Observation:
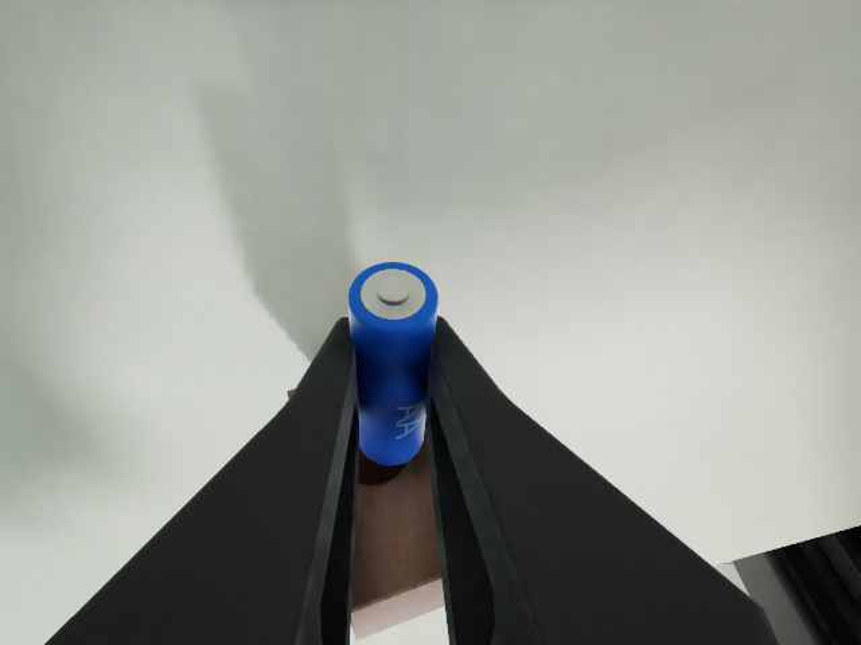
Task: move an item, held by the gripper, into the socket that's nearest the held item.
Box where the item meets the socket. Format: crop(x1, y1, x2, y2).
crop(250, 300, 520, 570)
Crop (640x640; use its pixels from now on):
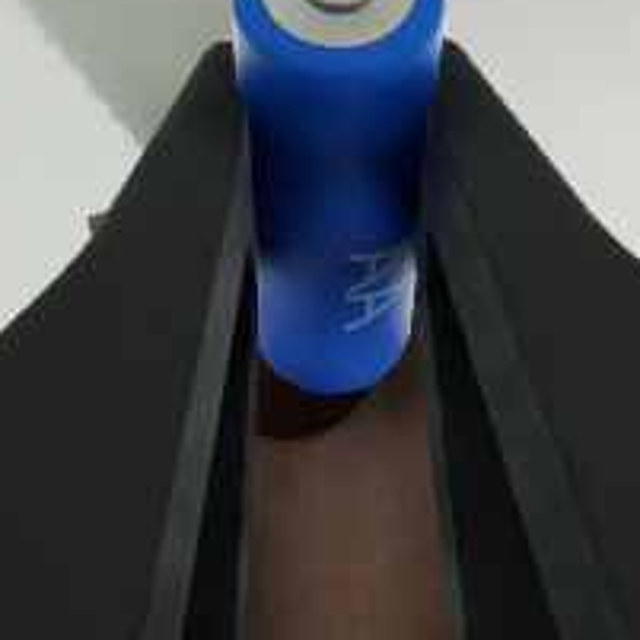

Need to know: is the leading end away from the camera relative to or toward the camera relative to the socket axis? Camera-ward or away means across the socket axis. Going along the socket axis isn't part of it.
away

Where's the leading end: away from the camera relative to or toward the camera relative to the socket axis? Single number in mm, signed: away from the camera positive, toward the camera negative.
1.8

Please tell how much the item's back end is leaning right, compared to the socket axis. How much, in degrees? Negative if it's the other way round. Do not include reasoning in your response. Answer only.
0

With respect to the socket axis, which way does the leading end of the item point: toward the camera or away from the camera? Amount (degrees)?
toward, 2°

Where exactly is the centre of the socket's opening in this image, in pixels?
(290, 360)

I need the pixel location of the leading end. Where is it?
(332, 325)

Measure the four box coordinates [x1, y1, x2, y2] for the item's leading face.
[253, 256, 409, 398]

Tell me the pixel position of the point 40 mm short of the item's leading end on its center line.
(337, 68)

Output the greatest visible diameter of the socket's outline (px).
164 px

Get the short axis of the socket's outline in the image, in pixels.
152 px

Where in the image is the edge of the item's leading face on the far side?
(330, 256)

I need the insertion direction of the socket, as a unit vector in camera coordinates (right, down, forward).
[-0.06, 0.57, 0.82]

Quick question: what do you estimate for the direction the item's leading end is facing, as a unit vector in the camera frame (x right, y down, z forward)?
[-0.06, 0.59, 0.80]

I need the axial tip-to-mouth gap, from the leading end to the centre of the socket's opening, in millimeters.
3.6 mm

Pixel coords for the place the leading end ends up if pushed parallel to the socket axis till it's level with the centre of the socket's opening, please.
(331, 342)

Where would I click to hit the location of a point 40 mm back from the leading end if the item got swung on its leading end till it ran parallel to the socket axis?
(336, 82)
